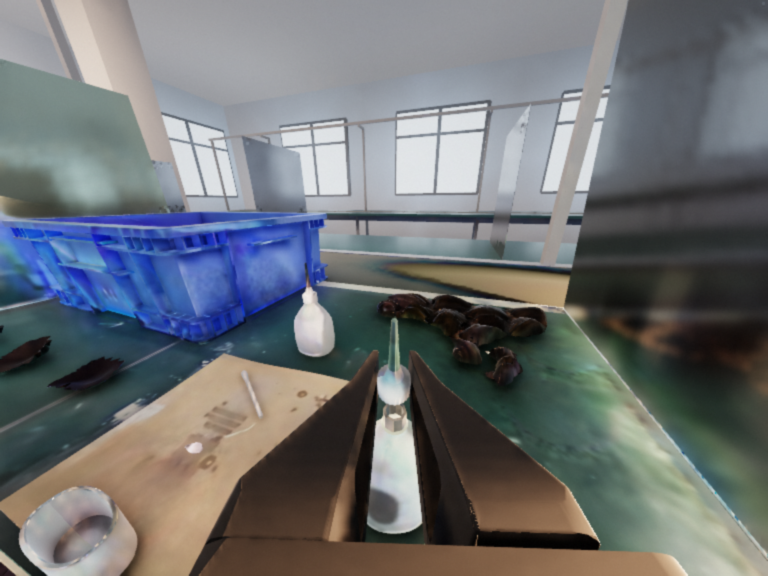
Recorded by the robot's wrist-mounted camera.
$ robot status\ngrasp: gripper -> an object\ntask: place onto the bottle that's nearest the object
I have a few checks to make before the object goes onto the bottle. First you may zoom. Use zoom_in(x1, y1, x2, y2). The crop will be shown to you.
zoom_in(310, 300, 470, 460)
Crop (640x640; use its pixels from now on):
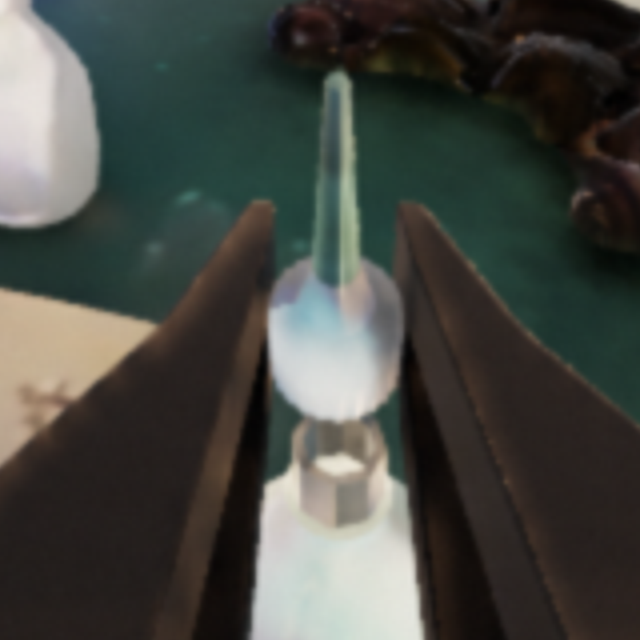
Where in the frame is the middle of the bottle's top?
(338, 442)
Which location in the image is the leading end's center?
(335, 355)
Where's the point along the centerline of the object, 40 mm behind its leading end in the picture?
(336, 131)
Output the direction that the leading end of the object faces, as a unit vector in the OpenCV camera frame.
[0.02, 0.80, 0.60]
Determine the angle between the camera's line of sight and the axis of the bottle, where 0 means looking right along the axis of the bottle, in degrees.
40°
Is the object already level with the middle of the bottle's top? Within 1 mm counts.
No
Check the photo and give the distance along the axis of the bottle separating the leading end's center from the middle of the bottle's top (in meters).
0.016 m
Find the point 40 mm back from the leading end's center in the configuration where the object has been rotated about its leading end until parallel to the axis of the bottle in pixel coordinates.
(338, 64)
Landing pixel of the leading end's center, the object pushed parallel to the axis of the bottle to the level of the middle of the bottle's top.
(333, 453)
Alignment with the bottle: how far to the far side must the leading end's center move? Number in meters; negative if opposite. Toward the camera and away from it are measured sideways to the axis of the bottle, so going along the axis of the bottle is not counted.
0.002
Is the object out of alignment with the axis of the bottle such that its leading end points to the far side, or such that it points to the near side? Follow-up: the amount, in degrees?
Far side, 15°
